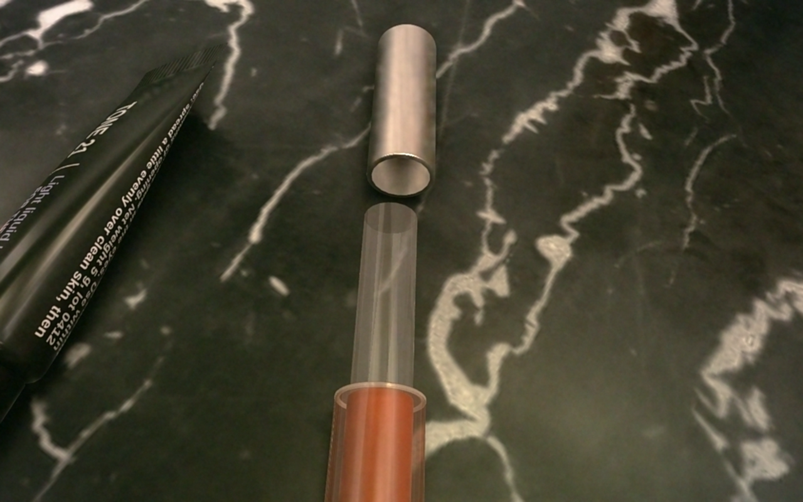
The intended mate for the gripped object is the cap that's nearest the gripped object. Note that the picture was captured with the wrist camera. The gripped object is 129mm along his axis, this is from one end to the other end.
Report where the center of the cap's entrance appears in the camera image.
[400, 177]
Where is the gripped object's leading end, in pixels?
[390, 218]
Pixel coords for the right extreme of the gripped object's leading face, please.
[417, 219]
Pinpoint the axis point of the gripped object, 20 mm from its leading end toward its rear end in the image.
[385, 308]
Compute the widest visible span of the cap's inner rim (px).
58
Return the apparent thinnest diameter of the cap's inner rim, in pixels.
37
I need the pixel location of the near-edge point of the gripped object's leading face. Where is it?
[391, 202]
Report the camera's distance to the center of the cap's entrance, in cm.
12.4 cm
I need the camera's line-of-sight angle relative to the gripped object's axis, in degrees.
54
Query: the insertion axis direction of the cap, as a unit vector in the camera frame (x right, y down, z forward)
[0.04, -0.85, 0.53]
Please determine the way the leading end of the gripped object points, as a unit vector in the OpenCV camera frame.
[0.04, -0.84, 0.54]
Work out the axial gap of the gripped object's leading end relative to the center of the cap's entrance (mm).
9.0
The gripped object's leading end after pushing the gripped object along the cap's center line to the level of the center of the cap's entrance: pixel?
[392, 182]
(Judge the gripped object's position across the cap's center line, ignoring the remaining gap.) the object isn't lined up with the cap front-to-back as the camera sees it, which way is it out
back, away from the camera
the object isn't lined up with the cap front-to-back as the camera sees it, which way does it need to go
forward, toward the camera
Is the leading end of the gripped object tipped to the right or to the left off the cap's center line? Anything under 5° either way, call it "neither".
neither
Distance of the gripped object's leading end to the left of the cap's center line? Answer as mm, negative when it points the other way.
+1.6
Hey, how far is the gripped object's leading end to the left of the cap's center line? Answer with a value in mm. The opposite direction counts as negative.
+1.6
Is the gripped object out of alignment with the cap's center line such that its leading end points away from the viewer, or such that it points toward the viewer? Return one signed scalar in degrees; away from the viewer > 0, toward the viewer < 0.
+1
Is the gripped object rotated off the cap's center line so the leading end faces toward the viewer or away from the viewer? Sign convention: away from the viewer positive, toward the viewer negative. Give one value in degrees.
+1
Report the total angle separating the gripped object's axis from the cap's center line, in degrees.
1
